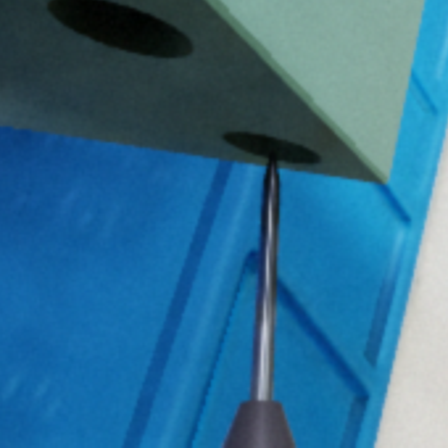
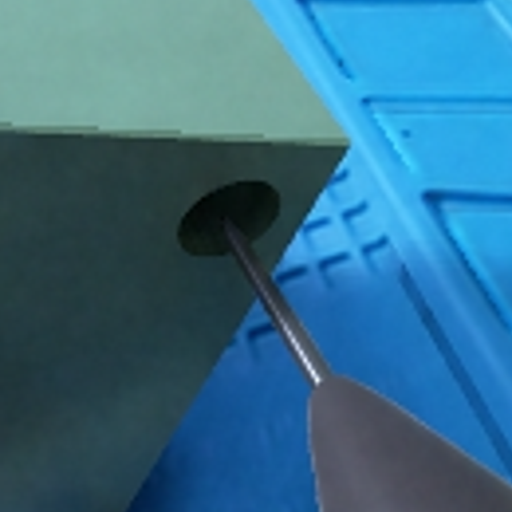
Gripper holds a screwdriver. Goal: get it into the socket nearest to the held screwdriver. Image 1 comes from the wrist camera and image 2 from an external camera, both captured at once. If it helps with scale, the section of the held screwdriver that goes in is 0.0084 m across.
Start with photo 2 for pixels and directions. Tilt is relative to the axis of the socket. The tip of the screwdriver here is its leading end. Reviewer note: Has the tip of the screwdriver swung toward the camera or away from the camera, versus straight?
The tip has swung 19° away from the camera.

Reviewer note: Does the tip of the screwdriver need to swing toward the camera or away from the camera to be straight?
The tip needs to swing 19° toward the camera.

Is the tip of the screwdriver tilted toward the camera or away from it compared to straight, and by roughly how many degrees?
Away from the camera, 19°

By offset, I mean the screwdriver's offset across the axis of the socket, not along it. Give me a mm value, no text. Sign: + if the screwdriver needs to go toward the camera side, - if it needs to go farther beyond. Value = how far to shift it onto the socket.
-1.6

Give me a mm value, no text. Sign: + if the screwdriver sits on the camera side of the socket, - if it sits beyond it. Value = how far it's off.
1.6
